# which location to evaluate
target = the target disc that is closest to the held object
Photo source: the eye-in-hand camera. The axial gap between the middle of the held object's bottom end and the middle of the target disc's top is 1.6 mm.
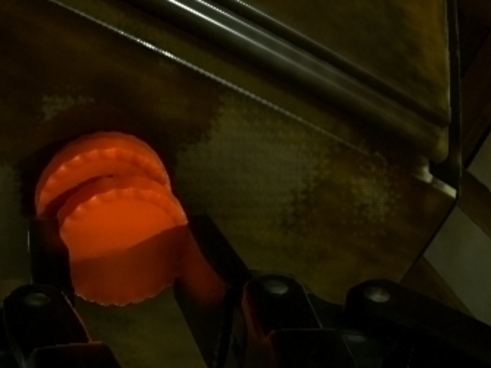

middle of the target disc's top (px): (105, 211)
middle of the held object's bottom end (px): (119, 234)
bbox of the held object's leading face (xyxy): [51, 174, 185, 289]
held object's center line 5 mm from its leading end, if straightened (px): (122, 245)
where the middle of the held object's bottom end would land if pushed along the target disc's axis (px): (118, 231)
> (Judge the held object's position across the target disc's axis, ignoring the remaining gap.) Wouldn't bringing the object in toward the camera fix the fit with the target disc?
Yes
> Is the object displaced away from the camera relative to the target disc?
Yes
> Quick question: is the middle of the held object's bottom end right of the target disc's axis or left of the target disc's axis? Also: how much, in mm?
right, 1.6 mm
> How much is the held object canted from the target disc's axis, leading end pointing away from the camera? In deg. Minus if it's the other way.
-1
